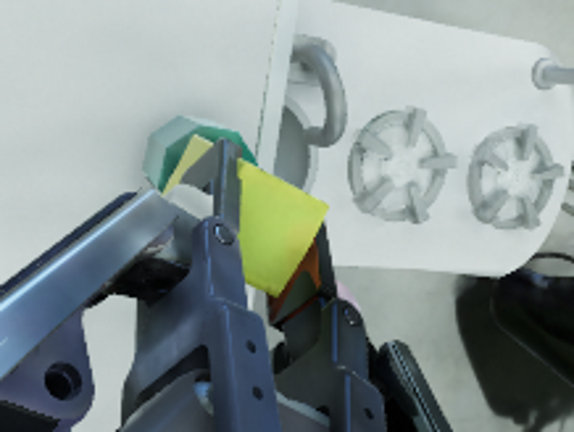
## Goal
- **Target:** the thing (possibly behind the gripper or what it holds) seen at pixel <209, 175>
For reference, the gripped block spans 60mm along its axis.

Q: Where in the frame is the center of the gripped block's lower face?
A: (209, 188)
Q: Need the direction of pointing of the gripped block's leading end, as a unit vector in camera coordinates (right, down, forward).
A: [-0.36, -0.05, 0.93]
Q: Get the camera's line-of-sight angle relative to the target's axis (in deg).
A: 19°
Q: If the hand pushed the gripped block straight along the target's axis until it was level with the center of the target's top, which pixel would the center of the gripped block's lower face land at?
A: (202, 183)
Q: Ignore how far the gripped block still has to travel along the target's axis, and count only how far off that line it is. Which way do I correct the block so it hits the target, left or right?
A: right
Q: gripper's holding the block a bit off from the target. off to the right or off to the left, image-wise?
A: to the left
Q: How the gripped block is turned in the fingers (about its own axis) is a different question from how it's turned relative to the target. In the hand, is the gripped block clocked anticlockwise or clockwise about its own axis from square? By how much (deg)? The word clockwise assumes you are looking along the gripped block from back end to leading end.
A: anticlockwise, 6°
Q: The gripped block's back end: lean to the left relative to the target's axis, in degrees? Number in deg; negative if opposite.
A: 0
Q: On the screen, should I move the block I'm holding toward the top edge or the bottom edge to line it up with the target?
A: top
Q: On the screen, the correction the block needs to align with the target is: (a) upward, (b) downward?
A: (a) upward
